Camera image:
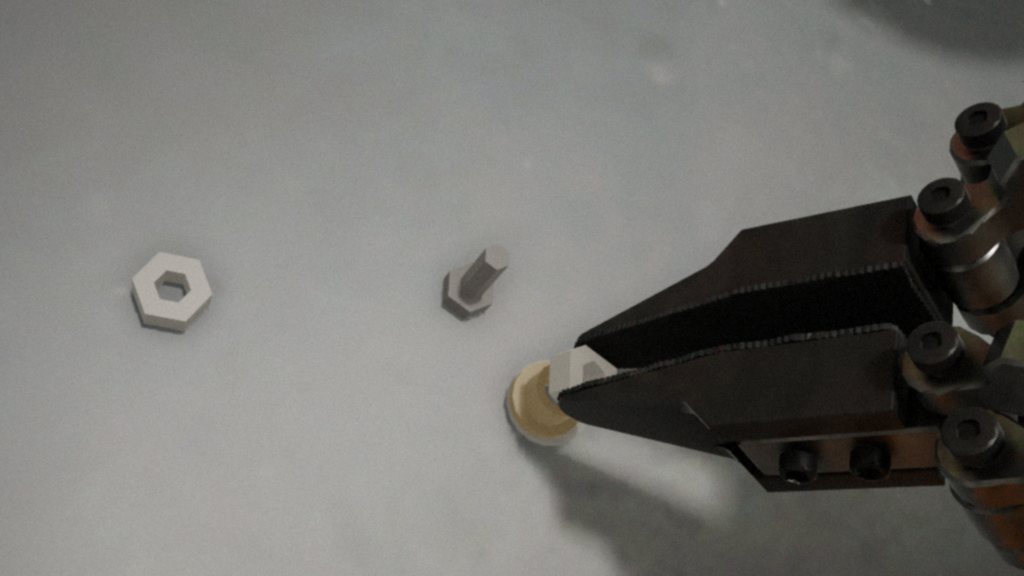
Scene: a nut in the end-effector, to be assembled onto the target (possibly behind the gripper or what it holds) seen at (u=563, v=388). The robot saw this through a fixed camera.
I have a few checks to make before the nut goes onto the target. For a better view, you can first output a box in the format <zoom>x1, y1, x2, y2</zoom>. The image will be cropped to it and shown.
<zoom>500, 330, 620, 450</zoom>
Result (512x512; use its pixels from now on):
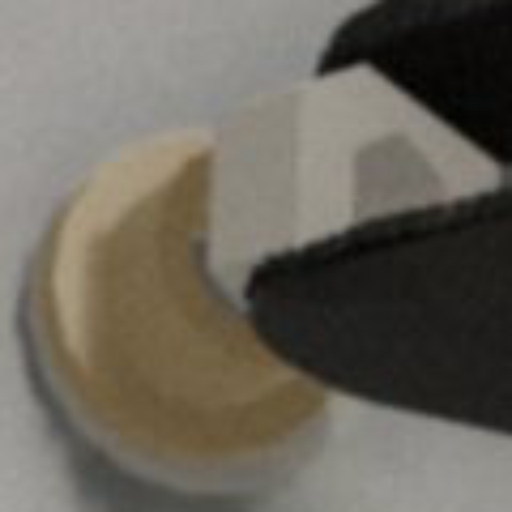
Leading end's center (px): (311, 226)
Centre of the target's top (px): (268, 249)
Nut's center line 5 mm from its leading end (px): (400, 201)
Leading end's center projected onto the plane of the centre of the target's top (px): (267, 257)
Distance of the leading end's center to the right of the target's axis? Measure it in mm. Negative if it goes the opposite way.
-0.1
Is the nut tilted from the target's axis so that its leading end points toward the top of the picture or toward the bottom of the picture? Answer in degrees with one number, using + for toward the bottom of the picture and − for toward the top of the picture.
-1
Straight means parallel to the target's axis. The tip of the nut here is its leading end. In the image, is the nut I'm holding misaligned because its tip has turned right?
No
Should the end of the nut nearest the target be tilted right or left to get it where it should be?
right
